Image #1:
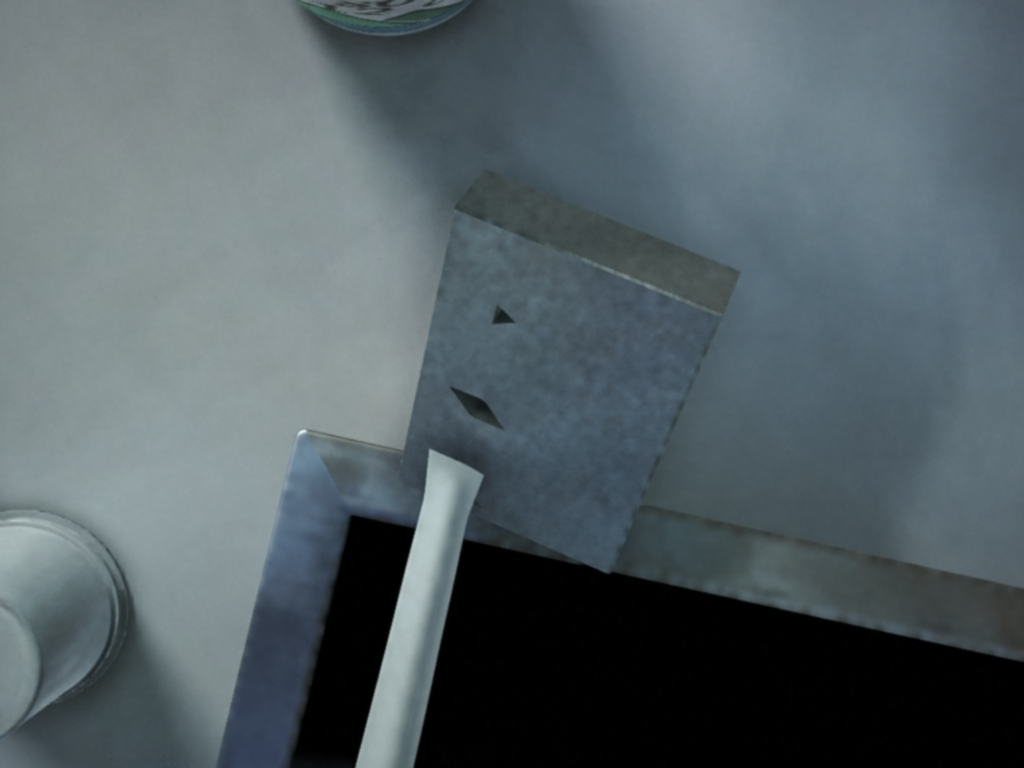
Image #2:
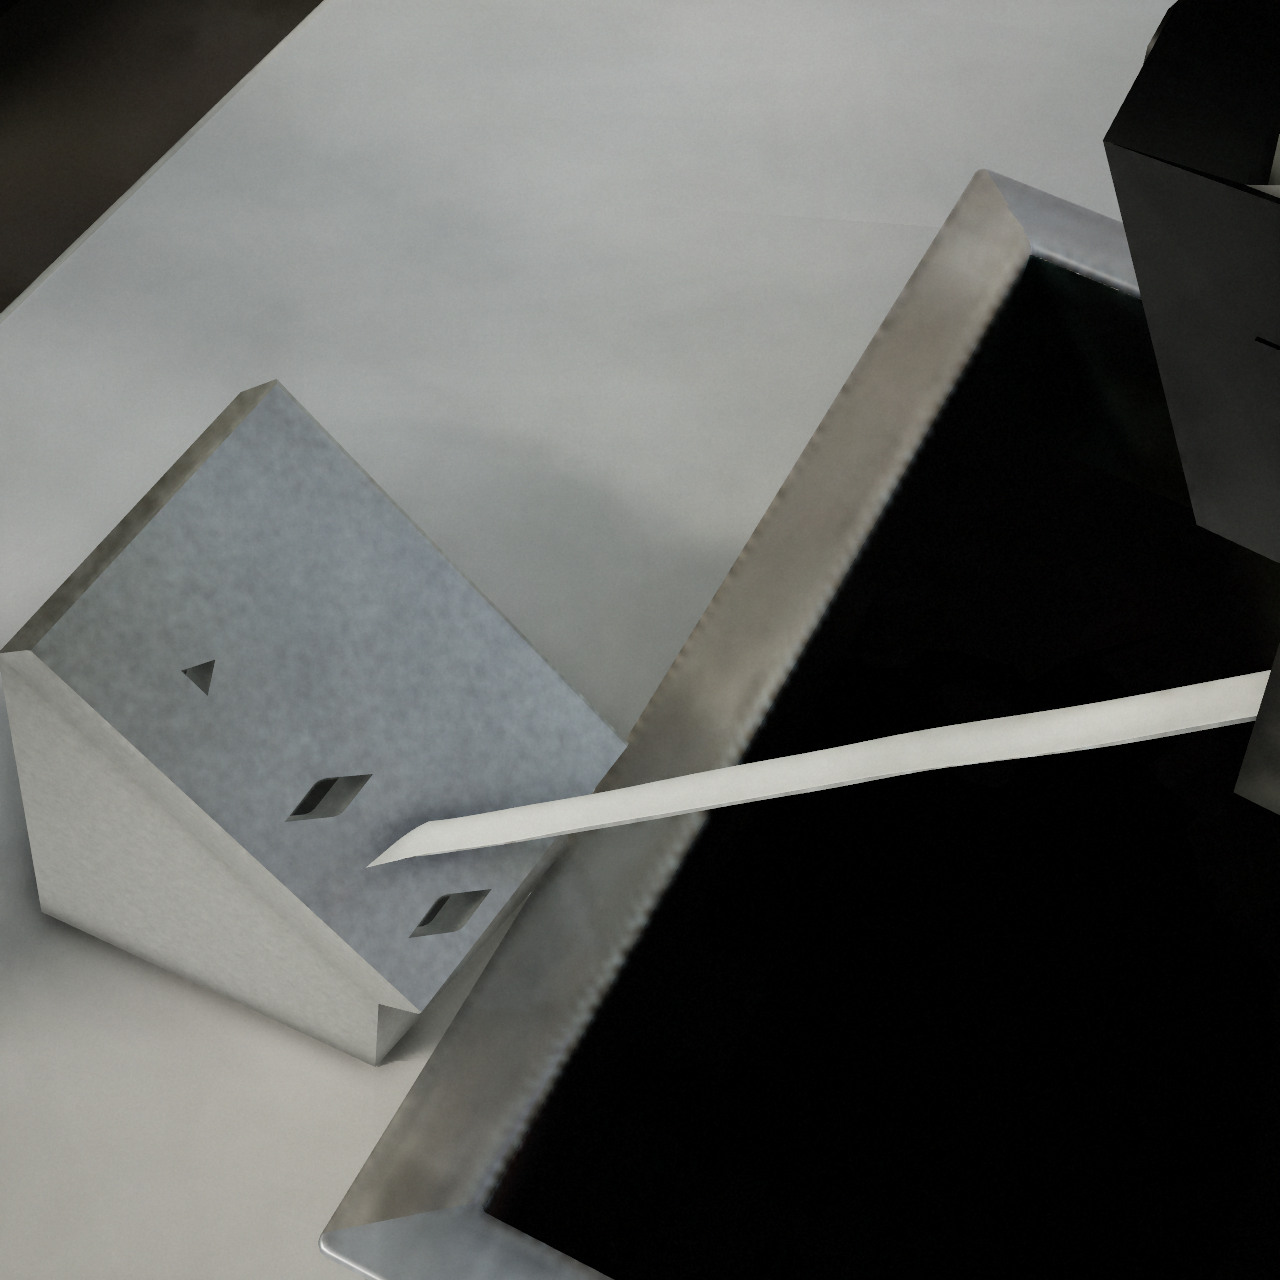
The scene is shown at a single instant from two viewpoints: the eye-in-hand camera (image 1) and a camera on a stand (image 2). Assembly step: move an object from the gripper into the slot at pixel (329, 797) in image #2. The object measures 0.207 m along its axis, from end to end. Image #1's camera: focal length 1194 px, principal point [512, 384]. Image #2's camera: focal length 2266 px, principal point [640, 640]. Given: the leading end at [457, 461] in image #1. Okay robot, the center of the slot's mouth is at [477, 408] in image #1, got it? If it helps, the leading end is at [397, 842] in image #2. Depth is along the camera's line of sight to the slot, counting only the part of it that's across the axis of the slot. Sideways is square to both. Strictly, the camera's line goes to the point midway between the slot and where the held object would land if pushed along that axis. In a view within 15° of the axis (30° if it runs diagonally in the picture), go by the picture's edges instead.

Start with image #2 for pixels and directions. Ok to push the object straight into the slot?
No. Tilt the object's rear end 9° toward the bottom of the picture and 11° to the near side, pivoting on its leading end. Move the object 6 mm toward the top of the picture and 8 mm to the near side. Then guide it straight in.
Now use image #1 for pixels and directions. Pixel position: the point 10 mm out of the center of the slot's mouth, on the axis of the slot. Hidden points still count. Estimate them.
[458, 439]
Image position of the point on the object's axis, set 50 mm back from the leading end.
[408, 672]
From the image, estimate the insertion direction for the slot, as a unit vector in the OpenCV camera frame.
[0.35, -0.60, 0.72]
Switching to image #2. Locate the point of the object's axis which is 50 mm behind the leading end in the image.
[632, 802]
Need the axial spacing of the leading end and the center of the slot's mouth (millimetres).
7 mm
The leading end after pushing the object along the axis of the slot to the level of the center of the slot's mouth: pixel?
[377, 840]
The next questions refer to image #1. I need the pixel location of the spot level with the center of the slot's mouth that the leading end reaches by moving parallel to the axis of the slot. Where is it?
[470, 440]
